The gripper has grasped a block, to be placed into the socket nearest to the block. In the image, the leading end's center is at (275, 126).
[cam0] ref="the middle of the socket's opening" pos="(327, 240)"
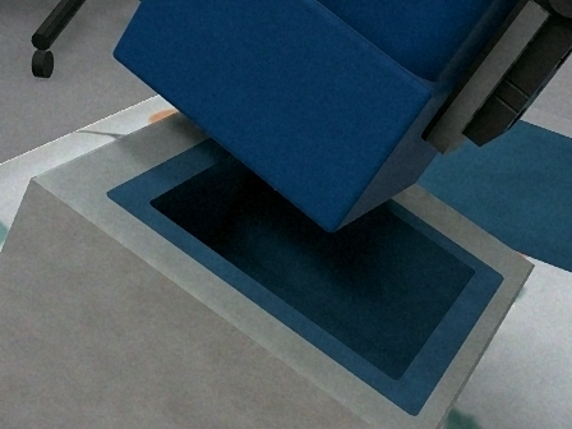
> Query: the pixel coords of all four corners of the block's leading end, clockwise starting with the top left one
(107, 55), (233, 41), (414, 185), (330, 237)

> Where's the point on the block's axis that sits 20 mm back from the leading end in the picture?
(320, 58)

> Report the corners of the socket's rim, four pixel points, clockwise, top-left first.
(147, 202), (273, 130), (476, 271), (397, 382)

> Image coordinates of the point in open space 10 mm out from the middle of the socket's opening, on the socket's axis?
(347, 207)

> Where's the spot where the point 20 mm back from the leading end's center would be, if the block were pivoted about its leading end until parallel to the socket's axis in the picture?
(312, 57)

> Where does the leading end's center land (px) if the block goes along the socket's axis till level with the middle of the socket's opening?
(256, 162)

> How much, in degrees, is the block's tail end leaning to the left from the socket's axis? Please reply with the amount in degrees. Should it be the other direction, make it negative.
-5

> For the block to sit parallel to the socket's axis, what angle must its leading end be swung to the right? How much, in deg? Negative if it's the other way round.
+5

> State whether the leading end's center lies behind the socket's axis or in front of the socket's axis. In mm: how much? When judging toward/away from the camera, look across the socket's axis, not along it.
behind, 17 mm

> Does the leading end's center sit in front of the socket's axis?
no

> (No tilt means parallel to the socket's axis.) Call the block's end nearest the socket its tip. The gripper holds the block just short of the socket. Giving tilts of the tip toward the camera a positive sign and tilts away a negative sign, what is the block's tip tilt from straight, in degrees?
+5°

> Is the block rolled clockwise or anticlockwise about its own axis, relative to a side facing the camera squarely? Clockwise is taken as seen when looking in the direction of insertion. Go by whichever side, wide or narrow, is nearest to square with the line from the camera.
clockwise

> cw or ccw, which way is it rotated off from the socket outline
cw

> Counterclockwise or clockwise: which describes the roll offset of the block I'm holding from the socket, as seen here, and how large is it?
Clockwise, 3°.

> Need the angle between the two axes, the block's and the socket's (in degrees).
7 deg
